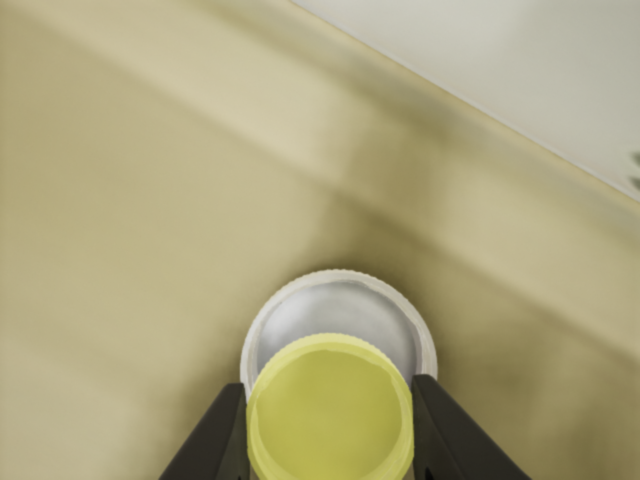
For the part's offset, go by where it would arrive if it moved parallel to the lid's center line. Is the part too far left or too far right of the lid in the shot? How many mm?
Left, 2.2 mm
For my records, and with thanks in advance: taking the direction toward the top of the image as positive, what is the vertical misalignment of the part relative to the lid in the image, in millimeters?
-4.9 mm
